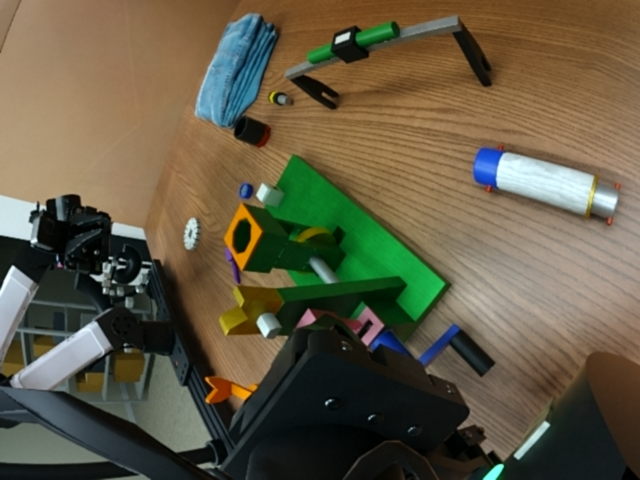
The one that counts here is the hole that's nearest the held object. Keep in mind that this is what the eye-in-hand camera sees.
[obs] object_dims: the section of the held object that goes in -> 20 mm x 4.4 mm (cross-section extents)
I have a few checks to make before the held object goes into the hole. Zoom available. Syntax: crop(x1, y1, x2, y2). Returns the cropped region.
crop(290, 270, 390, 370)
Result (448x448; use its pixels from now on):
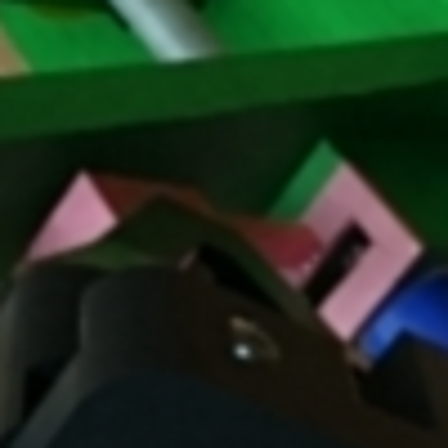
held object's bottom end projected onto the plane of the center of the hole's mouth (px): (328, 275)
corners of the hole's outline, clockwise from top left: (351, 217), (372, 241), (300, 331), (281, 306)

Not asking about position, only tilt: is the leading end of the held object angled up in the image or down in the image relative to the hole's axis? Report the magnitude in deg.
down, 7 degrees

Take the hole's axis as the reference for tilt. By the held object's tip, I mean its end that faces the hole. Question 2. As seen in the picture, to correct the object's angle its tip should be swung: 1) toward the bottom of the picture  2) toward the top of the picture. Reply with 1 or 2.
2
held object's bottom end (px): (287, 280)
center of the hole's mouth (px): (325, 275)
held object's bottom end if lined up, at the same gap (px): (284, 279)

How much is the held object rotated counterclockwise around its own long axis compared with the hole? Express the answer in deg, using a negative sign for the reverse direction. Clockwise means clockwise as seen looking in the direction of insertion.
2
